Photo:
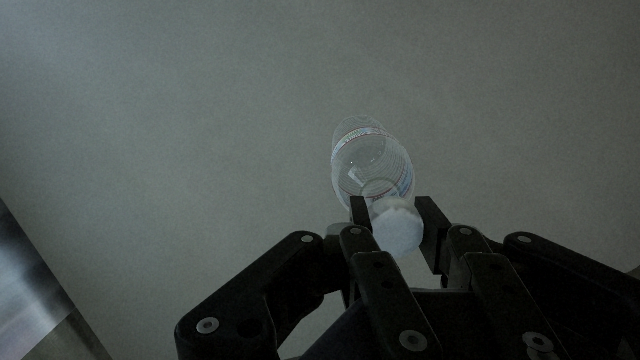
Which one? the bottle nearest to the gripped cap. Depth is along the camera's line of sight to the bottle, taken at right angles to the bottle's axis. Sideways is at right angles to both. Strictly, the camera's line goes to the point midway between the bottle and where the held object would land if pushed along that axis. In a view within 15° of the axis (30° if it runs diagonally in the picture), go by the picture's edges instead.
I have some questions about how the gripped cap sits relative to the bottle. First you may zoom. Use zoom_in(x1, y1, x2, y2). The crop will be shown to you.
zoom_in(310, 140, 460, 290)
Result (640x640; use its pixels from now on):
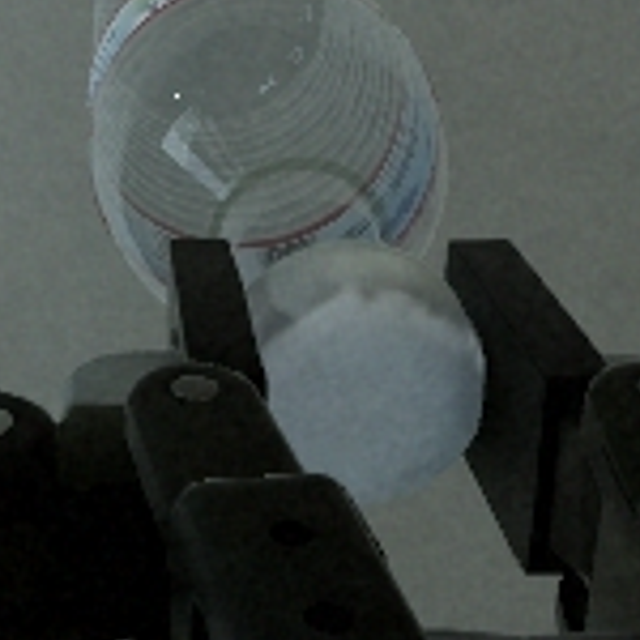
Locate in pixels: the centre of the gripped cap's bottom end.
[342, 351]
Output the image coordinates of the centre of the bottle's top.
[309, 271]
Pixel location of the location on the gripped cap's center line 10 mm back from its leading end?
[360, 393]
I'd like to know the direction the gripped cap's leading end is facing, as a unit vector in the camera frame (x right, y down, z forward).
[0.02, -0.33, 0.94]
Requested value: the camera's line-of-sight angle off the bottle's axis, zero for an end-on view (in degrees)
24
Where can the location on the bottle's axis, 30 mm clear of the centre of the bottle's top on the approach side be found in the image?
[344, 366]
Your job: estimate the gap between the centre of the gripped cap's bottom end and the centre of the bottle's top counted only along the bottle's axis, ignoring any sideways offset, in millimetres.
39.1
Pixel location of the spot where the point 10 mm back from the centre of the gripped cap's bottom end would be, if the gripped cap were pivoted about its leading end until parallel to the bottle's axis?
[358, 392]
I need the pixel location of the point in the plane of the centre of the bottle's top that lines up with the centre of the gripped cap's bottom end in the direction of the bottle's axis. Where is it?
[296, 230]
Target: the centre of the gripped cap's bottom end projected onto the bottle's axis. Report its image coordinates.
[358, 401]
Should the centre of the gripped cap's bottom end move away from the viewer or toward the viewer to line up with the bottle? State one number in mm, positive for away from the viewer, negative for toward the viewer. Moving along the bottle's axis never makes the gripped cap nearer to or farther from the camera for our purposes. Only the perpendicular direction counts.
6.7
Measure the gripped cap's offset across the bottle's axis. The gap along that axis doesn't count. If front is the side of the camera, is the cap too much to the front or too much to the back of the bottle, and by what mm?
Too much to the front, 6.7 mm.
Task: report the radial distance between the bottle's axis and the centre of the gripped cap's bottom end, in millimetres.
6.7
